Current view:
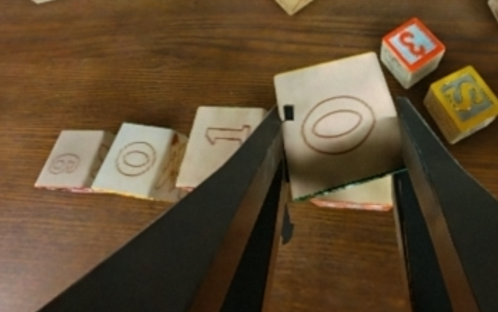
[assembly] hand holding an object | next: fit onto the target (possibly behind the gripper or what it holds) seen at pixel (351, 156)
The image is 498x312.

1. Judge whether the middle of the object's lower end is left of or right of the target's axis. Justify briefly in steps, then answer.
Leading end at x=336, y=136, target at x=351, y=156
Gap along the axis ≈ 20.1 mm
Pushed straight on, it lands at x=340, y=149
Its miss has a component of 11.2 px left
Scale that way ≈ 2.62 px/mm
Offset = 11.2 / 2.62 = 4.3 mm
Answer: left
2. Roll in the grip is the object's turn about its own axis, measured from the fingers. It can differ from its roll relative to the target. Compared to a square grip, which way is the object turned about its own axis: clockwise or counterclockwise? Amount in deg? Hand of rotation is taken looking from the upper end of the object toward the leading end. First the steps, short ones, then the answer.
Across its leading end, its midline runs from x=293, y=148 to x=379, y=125
Square in the fingers, that would run from x=292, y=135 to x=381, y=137
So it's rolled about 15° counterclockwise
Answer: counterclockwise, 15°
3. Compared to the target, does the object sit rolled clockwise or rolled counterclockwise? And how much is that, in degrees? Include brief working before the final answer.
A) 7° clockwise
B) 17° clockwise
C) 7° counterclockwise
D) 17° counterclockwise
Across its leading end, its midline runs from x=293, y=148 to x=379, y=125
Matched to the target, that would run from x=292, y=133 to x=381, y=139
So it's rolled about 17° counterclockwise
Answer: D
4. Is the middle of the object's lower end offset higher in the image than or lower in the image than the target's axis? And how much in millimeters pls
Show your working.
Leading end at x=336, y=136, target at x=351, y=156
Gap along the axis ≈ 20.1 mm
Pushed straight on, it lands at x=340, y=149
Its miss has a component of 7.4 px up in the image
Scale that way ≈ 2.9 px/mm
Offset = 7.4 / 2.9 = 2.6 mm
Answer: higher, 2.6 mm
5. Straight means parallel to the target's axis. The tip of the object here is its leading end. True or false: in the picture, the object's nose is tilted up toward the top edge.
True
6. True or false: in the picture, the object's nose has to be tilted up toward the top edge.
False
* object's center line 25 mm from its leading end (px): x=338, y=120
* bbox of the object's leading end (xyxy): [285, 82, 394, 201]
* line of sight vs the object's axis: 9°
